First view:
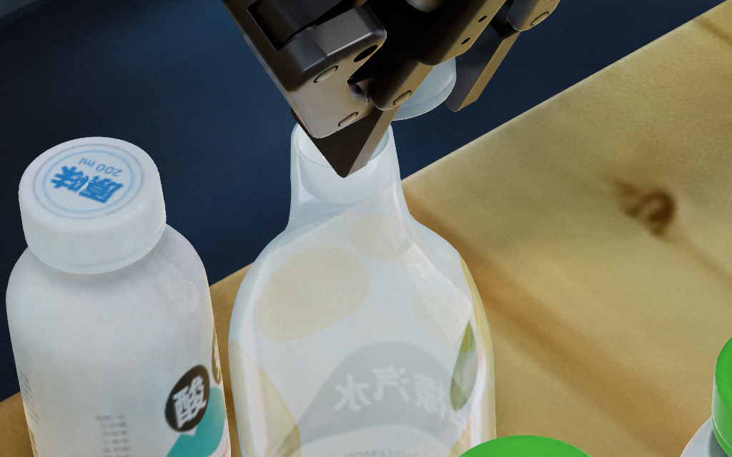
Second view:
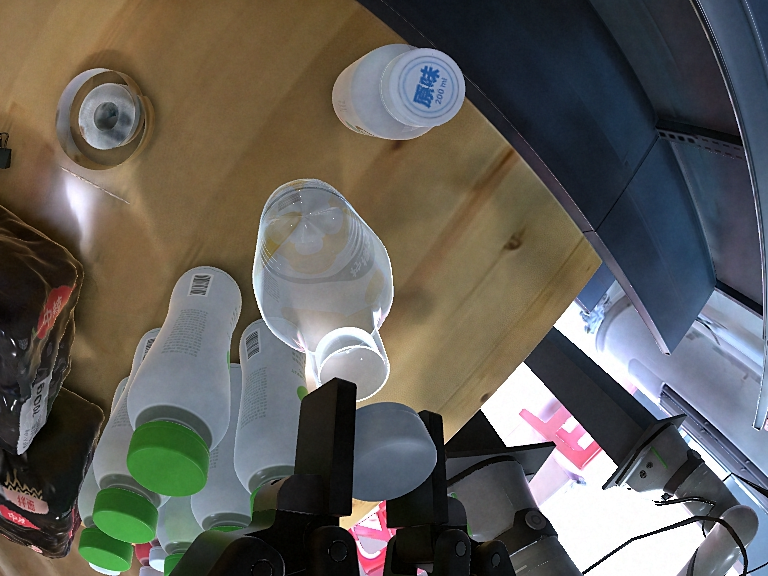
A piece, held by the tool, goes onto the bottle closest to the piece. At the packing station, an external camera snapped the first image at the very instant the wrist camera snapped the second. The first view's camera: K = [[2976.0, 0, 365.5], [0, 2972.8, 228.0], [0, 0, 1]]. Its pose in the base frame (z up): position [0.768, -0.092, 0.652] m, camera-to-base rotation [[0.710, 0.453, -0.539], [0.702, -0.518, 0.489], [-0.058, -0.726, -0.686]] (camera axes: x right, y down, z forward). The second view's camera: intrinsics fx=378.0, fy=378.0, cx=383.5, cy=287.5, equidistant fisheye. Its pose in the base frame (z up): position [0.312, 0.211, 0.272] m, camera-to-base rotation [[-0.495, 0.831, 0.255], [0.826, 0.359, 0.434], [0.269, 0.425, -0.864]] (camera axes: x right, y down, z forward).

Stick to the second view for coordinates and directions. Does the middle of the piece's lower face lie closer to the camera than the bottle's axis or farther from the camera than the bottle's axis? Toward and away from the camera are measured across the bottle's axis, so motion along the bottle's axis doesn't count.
Farther
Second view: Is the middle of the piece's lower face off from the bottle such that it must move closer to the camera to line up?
Yes
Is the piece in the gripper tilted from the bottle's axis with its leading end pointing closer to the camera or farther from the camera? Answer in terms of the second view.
Farther
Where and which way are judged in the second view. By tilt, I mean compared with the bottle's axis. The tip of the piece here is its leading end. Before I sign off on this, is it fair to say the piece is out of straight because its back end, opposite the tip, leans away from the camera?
No
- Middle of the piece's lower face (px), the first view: [392, 80]
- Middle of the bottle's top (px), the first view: [341, 136]
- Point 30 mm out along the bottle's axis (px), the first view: [333, 40]
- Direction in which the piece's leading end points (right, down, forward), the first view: [0.09, 0.75, 0.66]
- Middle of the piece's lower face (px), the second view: [375, 437]
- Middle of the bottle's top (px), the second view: [353, 374]
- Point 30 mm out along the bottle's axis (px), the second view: [377, 444]
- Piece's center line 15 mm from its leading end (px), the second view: [390, 474]
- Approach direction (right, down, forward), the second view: [-0.27, -0.43, 0.86]
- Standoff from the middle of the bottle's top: 16.9 mm
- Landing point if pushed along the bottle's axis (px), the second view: [363, 402]
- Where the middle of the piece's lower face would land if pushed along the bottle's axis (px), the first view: [396, 134]
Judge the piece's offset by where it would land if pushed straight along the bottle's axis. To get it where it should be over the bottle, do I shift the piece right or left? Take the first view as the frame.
left
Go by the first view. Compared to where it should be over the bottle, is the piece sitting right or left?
right
